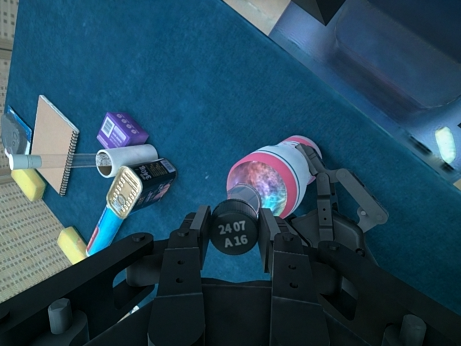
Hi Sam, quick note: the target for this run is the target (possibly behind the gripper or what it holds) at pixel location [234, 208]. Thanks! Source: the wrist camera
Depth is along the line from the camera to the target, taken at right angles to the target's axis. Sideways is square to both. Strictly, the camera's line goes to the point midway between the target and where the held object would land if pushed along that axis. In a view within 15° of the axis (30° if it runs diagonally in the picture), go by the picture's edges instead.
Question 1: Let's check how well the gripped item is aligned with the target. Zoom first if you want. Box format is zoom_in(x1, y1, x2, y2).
zoom_in(200, 150, 300, 250)
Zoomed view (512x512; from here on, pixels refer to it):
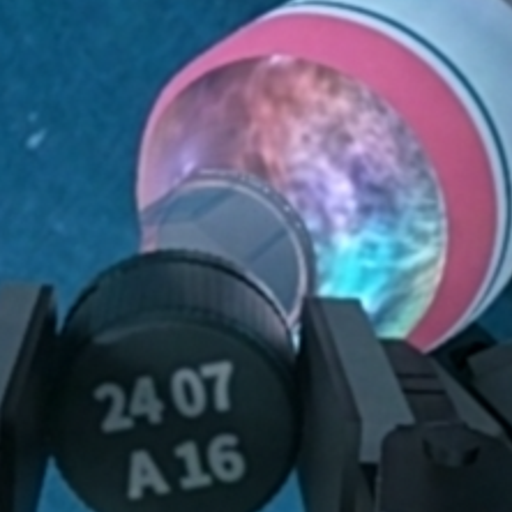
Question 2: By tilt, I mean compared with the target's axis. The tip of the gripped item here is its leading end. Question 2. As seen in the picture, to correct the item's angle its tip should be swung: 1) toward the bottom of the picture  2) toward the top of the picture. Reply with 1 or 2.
1
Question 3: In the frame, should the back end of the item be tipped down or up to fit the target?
up
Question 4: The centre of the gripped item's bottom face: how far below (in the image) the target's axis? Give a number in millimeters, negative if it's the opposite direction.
+5.8
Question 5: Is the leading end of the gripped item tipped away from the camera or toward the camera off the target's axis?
away
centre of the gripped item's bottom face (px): (175,360)
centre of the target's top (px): (178,300)
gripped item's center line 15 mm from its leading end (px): (174,416)
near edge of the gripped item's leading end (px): (256,276)
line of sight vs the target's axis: 34°
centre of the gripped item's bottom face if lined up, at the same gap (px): (153,320)
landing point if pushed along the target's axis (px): (199,338)
